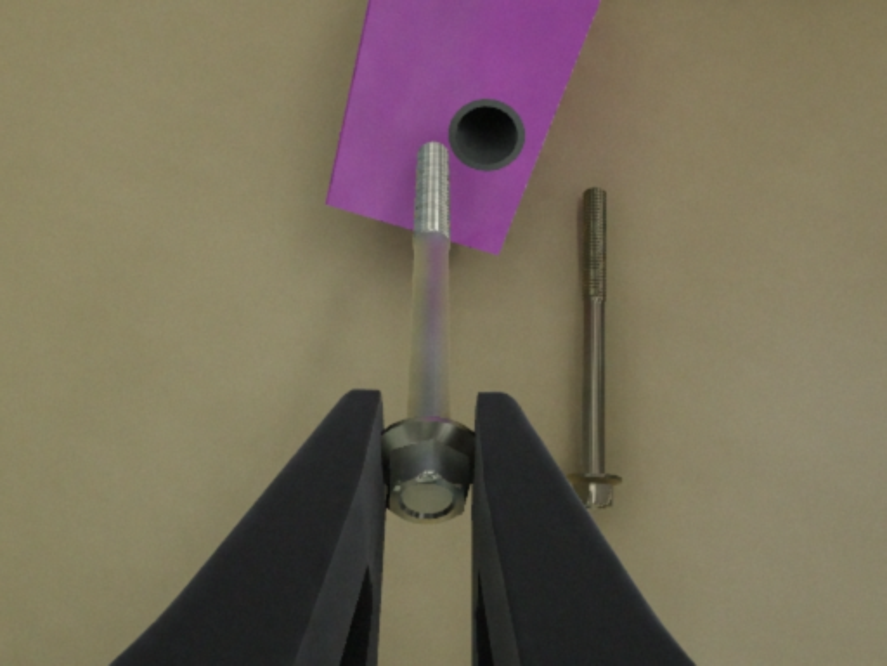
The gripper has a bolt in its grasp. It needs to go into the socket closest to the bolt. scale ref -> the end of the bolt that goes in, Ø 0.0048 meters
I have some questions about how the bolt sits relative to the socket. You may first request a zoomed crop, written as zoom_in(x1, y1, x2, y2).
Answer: zoom_in(330, 0, 600, 270)
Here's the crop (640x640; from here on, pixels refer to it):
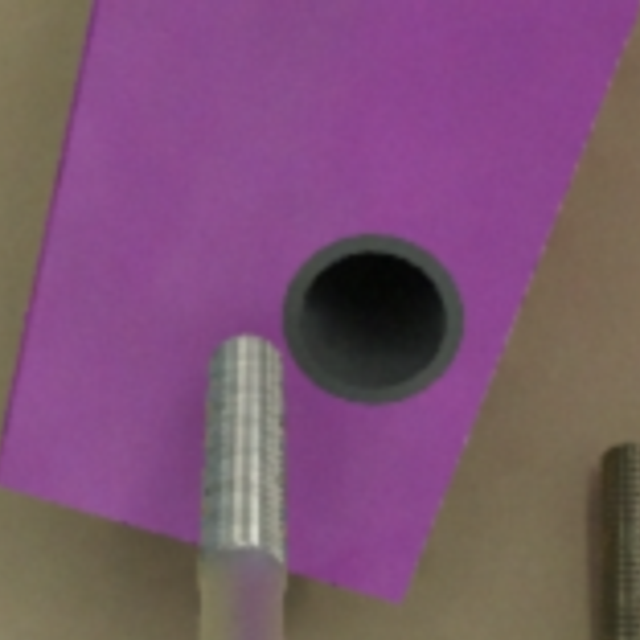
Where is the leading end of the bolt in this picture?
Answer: [246, 365]
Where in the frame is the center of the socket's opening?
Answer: [372, 322]
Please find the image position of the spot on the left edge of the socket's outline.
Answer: [300, 309]
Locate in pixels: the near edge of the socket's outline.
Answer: [386, 252]
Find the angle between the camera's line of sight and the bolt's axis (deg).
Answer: 27
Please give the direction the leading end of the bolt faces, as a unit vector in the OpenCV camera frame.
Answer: [0.00, -0.65, 0.76]
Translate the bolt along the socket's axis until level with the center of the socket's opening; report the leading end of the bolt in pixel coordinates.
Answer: [250, 345]
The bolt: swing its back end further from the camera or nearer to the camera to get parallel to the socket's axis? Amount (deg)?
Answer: 0°
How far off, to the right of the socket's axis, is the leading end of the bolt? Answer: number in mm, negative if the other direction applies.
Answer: -7.4
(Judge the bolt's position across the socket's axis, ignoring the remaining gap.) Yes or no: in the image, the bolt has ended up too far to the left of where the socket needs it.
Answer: Yes
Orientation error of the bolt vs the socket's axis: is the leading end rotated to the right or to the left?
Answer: left
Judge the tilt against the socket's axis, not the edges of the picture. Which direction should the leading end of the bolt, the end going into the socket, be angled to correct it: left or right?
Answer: right
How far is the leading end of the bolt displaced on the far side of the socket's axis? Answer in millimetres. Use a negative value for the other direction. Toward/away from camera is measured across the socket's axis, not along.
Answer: +3.1
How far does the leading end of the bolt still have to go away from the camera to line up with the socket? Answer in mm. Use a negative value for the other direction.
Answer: -3.1
